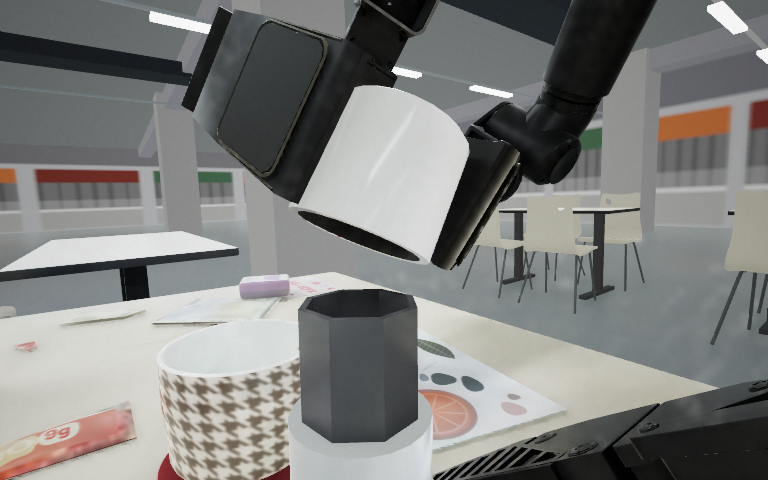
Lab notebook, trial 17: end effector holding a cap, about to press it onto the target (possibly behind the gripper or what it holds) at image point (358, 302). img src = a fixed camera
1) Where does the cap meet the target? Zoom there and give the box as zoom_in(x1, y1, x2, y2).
zoom_in(220, 60, 570, 410)
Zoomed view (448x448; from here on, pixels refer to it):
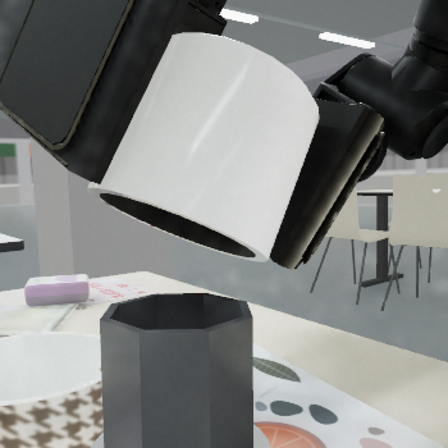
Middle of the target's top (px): [177, 309]
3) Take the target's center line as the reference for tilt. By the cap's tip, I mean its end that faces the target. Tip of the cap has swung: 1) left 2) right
1
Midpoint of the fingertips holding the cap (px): [237, 143]
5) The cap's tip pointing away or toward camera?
toward
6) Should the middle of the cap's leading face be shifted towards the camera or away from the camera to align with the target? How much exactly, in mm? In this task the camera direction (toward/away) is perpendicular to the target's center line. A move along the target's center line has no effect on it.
0 mm
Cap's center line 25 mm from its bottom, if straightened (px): [174, 66]
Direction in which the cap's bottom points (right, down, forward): [-0.36, 0.92, -0.13]
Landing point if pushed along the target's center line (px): [179, 309]
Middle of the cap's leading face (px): [177, 227]
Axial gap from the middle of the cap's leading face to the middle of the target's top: 13 mm
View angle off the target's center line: 75°
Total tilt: 26°
